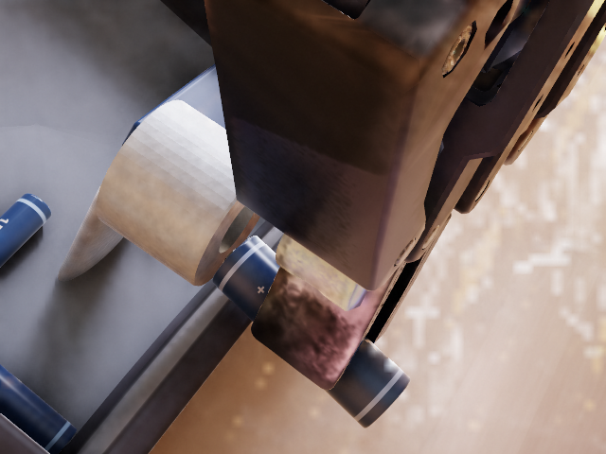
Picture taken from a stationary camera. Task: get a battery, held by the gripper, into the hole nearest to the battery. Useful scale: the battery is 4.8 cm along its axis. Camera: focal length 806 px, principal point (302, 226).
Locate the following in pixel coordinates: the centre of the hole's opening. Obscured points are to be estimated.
(238, 226)

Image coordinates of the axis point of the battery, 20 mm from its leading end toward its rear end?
(294, 315)

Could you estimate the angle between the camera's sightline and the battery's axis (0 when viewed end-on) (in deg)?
77 deg

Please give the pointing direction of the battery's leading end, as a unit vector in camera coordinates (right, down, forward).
[-0.73, -0.66, 0.18]

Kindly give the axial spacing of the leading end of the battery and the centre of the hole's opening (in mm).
3.4 mm

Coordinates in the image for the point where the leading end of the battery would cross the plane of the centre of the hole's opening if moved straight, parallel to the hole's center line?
(218, 247)

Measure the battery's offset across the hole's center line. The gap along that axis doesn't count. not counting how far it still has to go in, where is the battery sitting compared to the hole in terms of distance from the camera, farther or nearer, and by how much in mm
nearer, 5.3 mm

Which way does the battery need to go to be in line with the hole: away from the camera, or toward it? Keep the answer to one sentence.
It needs to go away from the camera.

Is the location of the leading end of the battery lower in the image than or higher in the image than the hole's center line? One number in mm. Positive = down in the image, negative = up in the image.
6.6

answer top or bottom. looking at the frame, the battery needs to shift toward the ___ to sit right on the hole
top

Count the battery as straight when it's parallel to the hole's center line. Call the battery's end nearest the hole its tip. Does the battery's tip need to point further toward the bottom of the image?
Yes

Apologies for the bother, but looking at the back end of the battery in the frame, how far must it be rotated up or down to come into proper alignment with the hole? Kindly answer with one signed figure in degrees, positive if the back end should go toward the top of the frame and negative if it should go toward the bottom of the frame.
+9°
